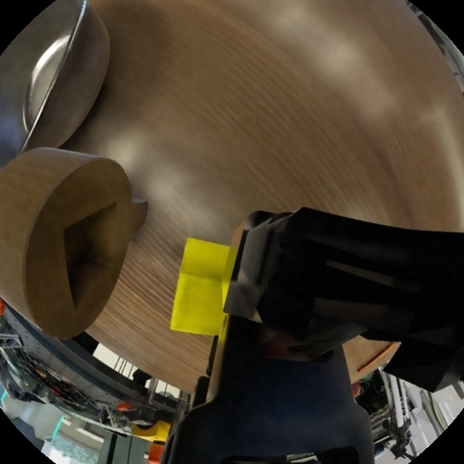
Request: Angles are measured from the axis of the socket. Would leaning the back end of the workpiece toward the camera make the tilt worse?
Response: No
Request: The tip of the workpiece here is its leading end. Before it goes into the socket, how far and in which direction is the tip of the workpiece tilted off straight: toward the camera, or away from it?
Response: 5° toward the camera
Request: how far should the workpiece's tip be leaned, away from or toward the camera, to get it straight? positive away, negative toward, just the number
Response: +5°
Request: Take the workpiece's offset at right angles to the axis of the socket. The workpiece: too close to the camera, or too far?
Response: Too far
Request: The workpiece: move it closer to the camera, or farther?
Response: Closer
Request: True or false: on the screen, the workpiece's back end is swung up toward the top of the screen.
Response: True
